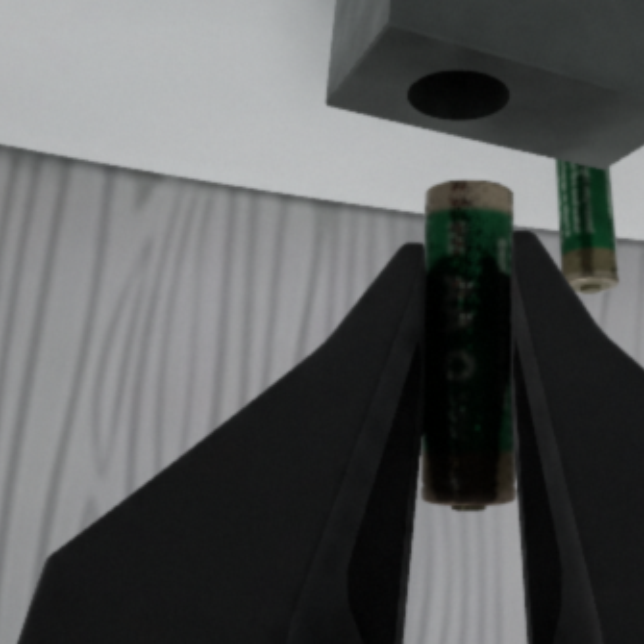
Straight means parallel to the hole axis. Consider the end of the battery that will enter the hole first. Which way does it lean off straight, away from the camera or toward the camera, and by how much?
Toward the camera, 6°

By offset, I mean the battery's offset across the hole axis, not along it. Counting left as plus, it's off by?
-2 mm

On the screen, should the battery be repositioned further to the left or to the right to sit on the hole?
It should be repositioned further to the left.

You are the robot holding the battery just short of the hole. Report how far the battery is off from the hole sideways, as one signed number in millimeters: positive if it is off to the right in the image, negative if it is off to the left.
+2 mm

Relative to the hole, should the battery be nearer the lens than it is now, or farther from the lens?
Nearer
